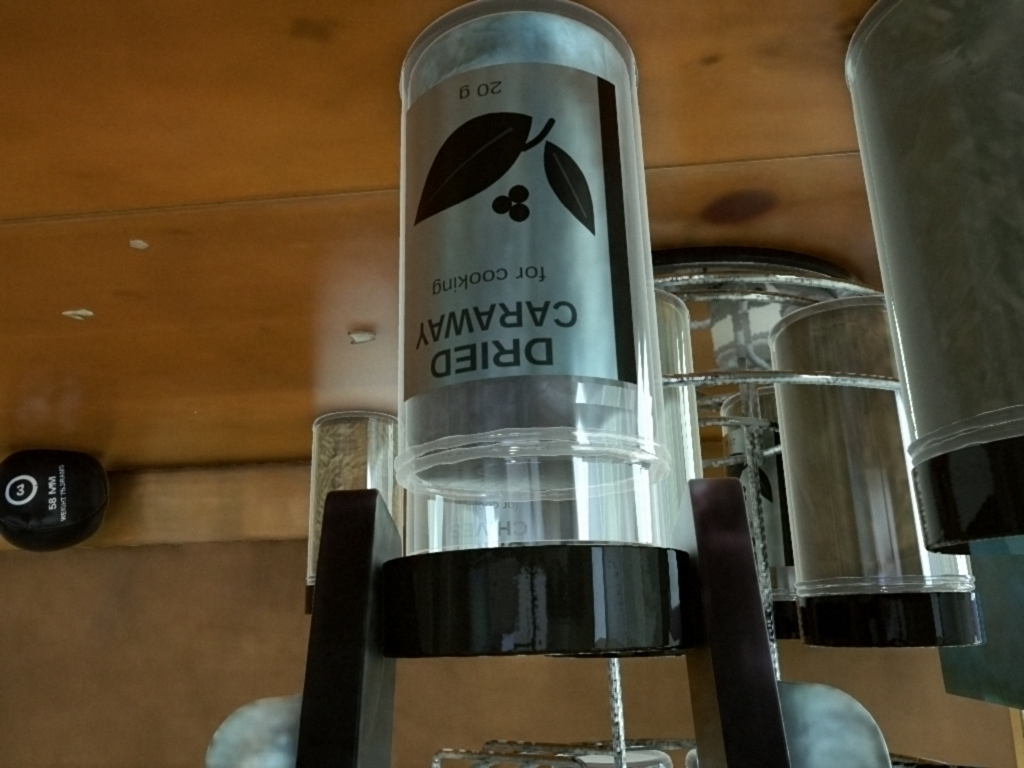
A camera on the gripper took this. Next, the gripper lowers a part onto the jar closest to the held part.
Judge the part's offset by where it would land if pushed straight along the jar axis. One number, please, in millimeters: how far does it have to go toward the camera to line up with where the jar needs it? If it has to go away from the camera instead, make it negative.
-8.5 mm
